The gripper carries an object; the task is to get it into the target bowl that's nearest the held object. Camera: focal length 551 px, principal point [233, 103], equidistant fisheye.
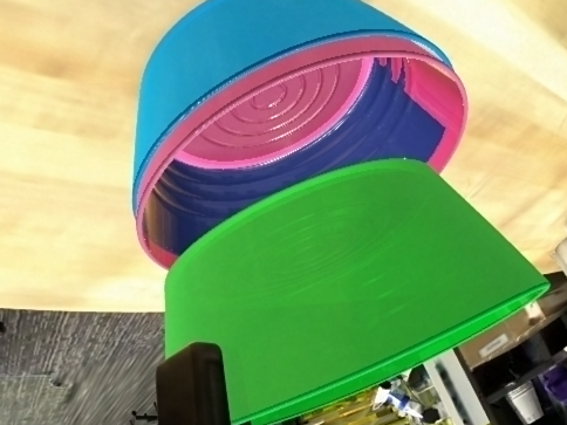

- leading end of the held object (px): [305, 239]
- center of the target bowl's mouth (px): [315, 190]
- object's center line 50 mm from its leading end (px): [367, 384]
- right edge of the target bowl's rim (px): [465, 113]
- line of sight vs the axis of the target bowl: 62 degrees
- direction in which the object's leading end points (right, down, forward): [-0.32, -0.76, 0.57]
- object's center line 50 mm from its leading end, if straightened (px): [370, 381]
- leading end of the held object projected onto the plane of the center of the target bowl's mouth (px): [289, 203]

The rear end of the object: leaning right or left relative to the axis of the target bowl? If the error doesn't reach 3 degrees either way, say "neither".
neither

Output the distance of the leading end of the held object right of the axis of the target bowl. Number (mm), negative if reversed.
-9.6

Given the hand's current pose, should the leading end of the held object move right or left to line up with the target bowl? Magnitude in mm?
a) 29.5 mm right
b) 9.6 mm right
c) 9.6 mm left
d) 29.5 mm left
b

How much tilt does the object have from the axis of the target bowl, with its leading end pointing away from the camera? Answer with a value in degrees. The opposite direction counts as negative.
-6

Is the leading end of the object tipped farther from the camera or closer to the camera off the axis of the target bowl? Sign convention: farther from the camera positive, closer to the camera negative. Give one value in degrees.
-6
